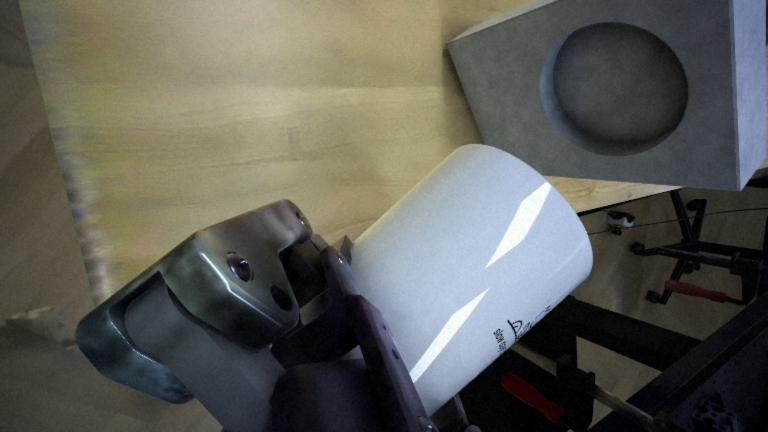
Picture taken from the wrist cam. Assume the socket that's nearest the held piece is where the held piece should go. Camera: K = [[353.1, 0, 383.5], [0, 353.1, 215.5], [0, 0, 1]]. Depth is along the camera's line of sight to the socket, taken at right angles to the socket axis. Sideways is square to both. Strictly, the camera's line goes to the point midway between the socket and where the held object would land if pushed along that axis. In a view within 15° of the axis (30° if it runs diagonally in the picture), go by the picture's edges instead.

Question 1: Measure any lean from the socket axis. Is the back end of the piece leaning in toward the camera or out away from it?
away

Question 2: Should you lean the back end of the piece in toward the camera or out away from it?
toward

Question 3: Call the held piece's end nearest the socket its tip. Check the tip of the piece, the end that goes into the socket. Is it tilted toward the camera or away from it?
Toward the camera

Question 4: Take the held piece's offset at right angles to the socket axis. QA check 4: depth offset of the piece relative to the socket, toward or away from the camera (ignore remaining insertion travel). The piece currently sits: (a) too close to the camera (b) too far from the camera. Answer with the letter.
a

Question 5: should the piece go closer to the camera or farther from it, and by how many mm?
farther from the camera, 7.3 mm

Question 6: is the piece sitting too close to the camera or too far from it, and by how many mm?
too close to the camera, 7.3 mm

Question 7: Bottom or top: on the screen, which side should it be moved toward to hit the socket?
top

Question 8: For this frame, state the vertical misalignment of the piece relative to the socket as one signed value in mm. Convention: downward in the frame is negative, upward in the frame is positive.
-14.1 mm

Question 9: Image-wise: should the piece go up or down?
Up
